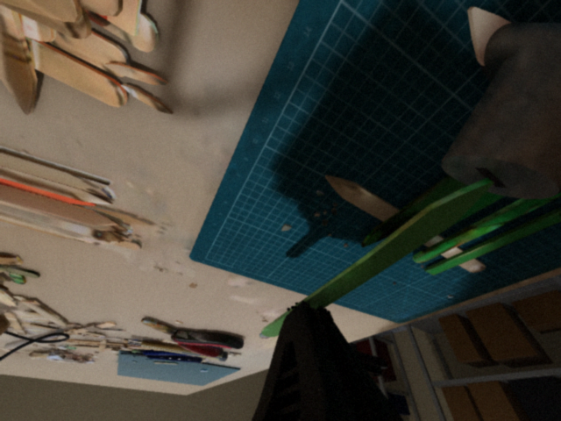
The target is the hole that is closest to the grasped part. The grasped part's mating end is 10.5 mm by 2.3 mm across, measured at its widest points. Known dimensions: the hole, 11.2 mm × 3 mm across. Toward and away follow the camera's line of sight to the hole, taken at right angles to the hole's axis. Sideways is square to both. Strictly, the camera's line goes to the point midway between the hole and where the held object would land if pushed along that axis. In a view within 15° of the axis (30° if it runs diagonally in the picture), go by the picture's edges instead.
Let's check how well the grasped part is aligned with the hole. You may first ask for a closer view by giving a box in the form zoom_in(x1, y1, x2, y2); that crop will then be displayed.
zoom_in(360, 150, 560, 350)
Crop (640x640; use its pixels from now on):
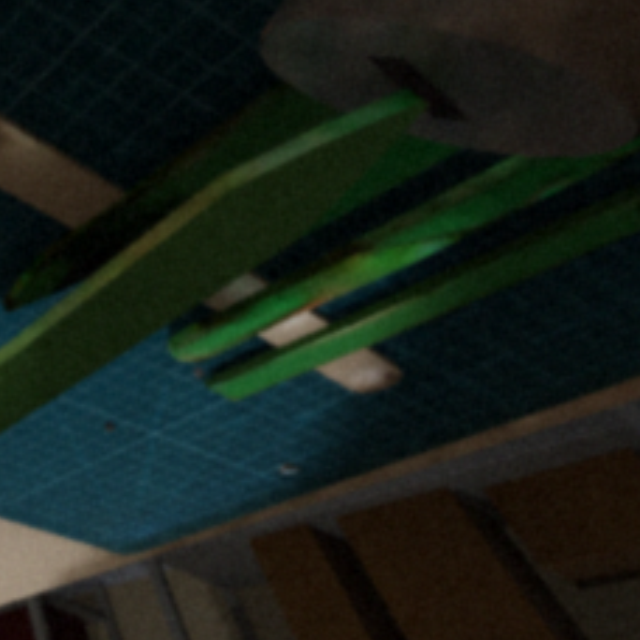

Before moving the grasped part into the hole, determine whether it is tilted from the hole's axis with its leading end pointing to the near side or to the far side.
Near side

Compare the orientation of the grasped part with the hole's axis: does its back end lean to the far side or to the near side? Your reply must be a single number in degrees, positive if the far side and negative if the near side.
+15

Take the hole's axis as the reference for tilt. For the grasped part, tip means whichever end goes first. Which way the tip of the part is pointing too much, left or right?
It points too much to the right.

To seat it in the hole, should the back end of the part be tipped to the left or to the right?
right

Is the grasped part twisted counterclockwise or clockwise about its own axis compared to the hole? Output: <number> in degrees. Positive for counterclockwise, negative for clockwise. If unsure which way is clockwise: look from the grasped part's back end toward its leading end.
+3

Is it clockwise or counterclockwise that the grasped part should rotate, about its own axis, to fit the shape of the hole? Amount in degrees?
Clockwise, 3 degrees

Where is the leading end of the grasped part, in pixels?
(418, 96)

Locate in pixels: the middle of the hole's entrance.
(418, 89)

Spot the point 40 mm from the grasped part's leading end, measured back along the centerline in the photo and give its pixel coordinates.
(45, 352)

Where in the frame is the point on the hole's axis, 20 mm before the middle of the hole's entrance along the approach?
(282, 292)

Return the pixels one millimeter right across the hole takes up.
15.7

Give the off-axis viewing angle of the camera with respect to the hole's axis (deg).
69 degrees

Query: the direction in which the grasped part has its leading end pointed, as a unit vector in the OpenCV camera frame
[0.54, -0.66, -0.53]

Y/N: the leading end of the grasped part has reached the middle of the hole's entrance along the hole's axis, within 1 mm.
Yes

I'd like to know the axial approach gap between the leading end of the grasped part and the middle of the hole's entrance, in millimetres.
1 mm

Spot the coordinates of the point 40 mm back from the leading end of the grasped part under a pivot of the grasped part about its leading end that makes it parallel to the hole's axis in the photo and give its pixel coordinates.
(154, 489)

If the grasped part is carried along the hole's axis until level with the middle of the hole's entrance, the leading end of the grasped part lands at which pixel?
(424, 87)
